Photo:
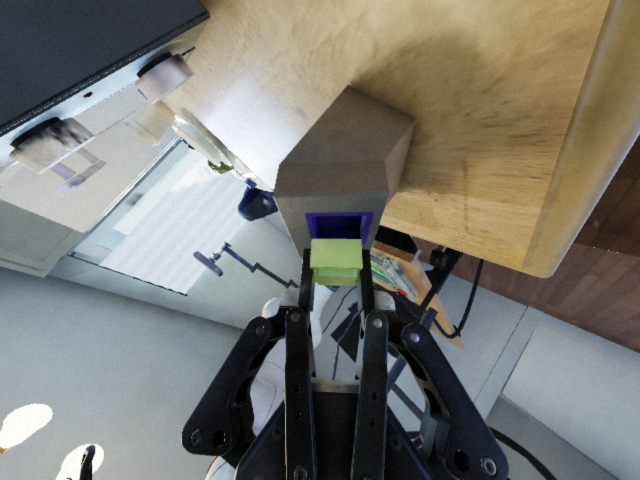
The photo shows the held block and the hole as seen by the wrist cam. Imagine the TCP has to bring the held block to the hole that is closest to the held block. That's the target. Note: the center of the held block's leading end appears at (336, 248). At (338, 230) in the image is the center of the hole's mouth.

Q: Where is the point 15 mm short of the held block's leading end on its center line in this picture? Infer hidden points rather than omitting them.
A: (336, 268)
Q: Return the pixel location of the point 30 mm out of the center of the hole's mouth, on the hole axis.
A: (339, 269)
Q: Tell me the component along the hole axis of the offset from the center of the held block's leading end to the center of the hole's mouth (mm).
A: 13.6
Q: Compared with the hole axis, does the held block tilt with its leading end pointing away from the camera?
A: no
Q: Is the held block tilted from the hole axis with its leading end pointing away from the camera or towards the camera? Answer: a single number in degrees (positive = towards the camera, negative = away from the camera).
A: 4
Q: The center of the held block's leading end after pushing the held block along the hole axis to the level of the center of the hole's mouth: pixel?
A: (336, 231)
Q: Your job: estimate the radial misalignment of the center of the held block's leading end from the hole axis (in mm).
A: 2.6
